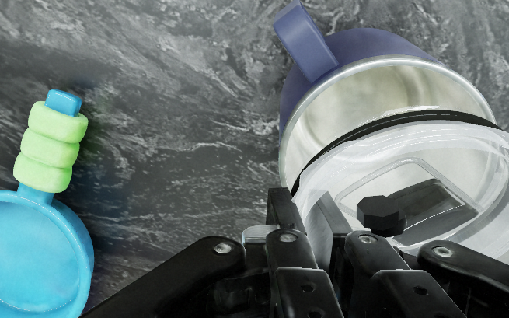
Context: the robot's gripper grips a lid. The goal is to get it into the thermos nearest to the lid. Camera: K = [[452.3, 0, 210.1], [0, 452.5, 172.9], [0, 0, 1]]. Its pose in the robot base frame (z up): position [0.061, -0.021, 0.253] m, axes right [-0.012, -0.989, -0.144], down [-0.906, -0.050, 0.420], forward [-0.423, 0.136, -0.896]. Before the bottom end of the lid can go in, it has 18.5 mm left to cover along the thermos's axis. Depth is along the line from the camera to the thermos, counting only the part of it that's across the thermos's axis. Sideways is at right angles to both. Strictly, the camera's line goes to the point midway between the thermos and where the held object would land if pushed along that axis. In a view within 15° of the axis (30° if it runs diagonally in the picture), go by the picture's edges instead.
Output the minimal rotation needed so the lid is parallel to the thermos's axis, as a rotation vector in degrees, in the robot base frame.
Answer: [-8, 20, 0]

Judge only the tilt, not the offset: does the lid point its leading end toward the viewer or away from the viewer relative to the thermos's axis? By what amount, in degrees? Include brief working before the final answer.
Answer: If it were straight, the lid would be seen about 29° from end-on
It's seen about 50° from end-on
Its back end leans 50 - 29 = 21° away from the viewer, so its leading end points toward the viewer
Answer: Toward, 21°

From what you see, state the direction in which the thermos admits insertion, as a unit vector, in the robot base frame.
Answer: [0.00, 0.00, -1.00]

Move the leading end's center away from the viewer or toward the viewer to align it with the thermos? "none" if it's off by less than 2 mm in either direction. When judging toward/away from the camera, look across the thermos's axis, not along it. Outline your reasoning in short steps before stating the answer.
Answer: Leading end at [393, 184], thermos at [384, 164]
Gap along the axis ≈ 18.5 mm
Pushed straight in, it lands at [383, 165]
Its miss has a component of 0.9 px away from the viewer
Scale that way ≈ 2.12 px/mm
Offset = 0.9 / 2.12 = 0.4 mm
Answer: none

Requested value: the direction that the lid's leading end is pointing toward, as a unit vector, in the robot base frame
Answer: [0.34, 0.13, -0.93]

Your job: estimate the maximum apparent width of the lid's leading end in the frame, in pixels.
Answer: 219 px

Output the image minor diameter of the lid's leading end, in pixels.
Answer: 133 px

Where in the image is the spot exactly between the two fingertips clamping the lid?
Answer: [294, 213]

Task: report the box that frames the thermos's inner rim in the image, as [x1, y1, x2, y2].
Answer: [286, 65, 491, 245]

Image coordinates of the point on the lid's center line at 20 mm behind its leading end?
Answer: [409, 224]

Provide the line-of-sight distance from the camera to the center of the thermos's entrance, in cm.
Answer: 20.7 cm

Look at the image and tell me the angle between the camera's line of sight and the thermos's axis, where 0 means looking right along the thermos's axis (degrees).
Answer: 26°

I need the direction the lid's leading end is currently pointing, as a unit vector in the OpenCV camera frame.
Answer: [0.00, -0.71, 0.71]
